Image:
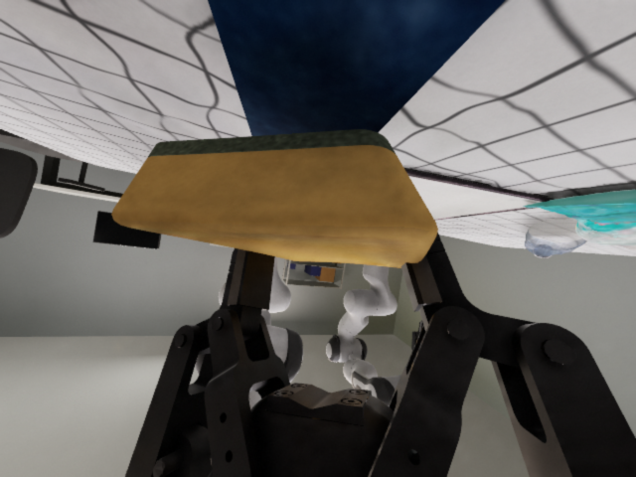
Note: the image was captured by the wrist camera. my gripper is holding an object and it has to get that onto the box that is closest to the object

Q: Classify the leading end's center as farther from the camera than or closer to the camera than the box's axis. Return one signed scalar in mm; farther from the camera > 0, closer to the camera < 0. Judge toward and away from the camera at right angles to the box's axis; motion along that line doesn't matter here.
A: 14

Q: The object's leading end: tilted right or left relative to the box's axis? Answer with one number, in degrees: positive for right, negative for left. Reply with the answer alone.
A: -3

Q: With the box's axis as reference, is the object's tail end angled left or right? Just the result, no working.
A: right

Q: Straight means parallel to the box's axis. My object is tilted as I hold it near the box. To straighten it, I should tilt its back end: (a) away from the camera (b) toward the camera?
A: a

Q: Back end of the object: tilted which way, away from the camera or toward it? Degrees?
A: Toward the camera, 9°

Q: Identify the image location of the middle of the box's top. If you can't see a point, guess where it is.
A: [309, 127]

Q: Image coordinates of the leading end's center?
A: [314, 198]

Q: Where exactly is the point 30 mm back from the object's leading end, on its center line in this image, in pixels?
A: [308, 259]

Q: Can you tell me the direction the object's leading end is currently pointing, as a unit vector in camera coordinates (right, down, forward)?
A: [0.09, -0.98, 0.17]

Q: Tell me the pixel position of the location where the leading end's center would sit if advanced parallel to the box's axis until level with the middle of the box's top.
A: [323, 145]

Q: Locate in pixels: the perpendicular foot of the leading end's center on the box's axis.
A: [299, 189]
